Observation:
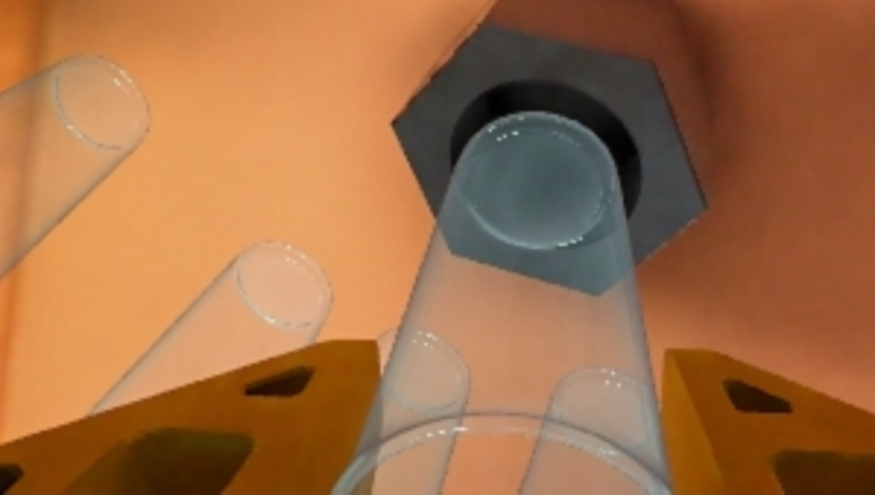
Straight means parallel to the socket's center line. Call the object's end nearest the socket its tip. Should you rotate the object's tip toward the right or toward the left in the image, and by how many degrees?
Toward the right, 10°
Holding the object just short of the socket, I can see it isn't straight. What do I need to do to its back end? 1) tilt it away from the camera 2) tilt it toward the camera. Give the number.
1
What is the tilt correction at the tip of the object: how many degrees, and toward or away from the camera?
4° toward the camera
